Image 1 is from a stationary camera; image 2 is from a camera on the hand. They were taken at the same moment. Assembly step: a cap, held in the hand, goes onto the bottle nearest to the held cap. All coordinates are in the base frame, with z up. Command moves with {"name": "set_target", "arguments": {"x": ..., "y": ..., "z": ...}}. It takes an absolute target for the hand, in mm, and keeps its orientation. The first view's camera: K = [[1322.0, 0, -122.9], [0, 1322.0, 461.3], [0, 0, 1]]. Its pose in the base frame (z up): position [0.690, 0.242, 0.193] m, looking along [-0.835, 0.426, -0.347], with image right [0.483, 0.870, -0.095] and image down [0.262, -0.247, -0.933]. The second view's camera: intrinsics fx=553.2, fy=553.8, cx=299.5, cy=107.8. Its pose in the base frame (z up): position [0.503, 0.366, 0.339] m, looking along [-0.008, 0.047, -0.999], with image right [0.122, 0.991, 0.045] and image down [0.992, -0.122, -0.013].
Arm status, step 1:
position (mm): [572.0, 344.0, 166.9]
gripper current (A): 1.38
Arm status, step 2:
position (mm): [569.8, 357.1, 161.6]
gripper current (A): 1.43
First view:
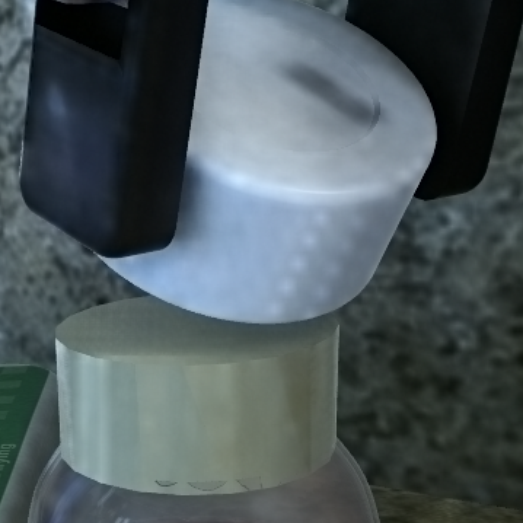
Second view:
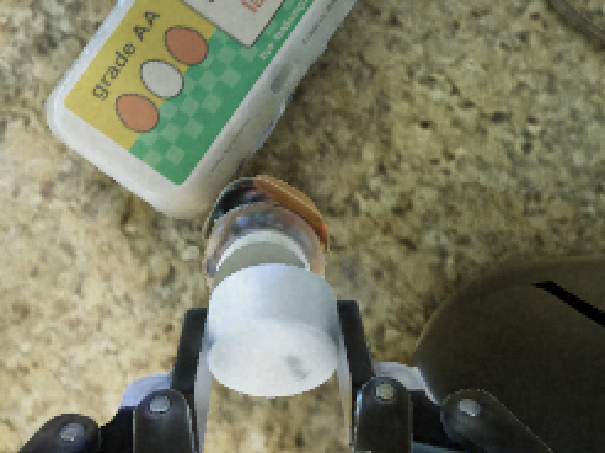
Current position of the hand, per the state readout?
[569.8, 357.1, 161.6]
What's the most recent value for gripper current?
1.43 A
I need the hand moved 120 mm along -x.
{"name": "set_target", "arguments": {"x": 449.8, "y": 357.1, "z": 161.6}}
